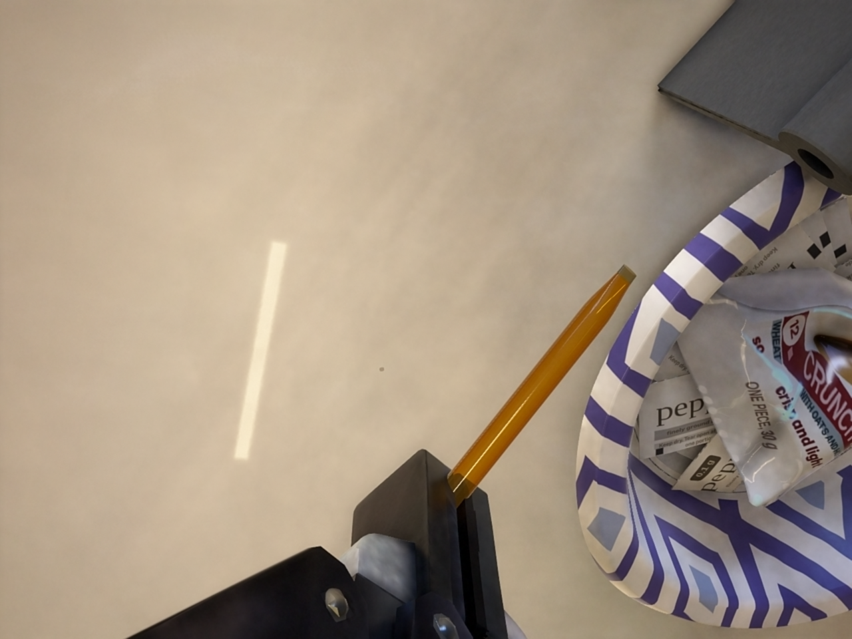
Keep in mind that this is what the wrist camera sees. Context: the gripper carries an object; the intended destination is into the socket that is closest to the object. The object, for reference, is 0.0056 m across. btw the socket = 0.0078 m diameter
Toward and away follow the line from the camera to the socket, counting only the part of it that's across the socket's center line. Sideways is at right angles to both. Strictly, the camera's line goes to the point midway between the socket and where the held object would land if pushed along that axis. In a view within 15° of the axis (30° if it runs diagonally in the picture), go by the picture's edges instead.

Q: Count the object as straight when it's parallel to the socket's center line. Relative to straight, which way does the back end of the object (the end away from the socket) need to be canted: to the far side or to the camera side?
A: Far side
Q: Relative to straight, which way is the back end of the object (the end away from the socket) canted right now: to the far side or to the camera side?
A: Camera side
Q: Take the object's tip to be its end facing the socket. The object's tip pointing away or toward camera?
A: away
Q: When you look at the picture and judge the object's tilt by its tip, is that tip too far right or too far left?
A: The tip is too far left.
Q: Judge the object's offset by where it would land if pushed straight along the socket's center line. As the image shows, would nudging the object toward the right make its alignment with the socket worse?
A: No
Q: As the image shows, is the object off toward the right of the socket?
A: No
